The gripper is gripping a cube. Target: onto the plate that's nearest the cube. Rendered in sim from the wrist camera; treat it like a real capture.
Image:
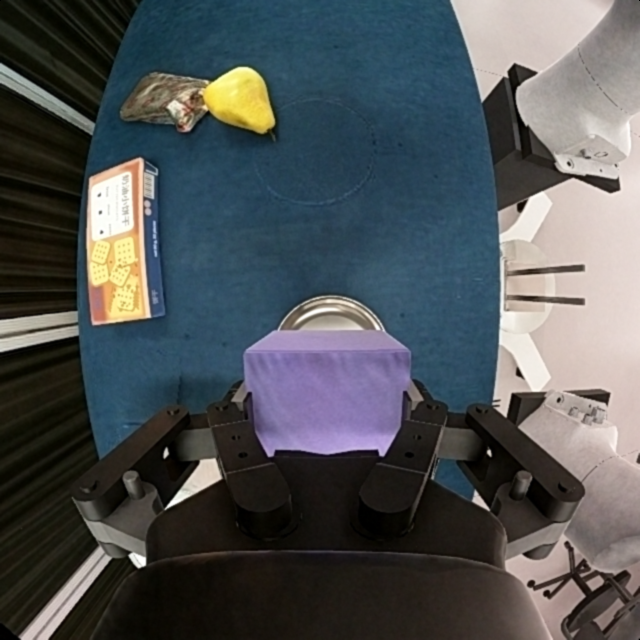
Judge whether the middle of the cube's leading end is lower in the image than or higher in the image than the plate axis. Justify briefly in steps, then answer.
Leading end at (328, 385), plate at (331, 357)
Gap along the axis ≈ 154.8 mm
Pushed straight on, it lands at (329, 344)
Its miss has a component of 12.4 px toward the top of the picture
Scale that way ≈ 0.86 px/mm
Offset = 12.4 / 0.86 = 14.4 mm
So: higher

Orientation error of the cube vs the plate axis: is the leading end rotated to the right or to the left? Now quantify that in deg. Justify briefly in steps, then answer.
Leading end at (328, 385)
50 mm back along its center line: (328, 415)
If it were straight, that would be at (327, 415)
The difference has a component of 0.9 px to the right
At about 2.04 px/mm, that's 0.9 / 2.04 = 0.4 mm
Its tail end leans asin(0.4 / 50) = 0° that way
So: 0°

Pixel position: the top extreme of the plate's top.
(331, 309)

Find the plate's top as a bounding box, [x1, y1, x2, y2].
[283, 309, 378, 402]

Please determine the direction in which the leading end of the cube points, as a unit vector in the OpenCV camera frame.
[0.02, -0.09, 1.00]
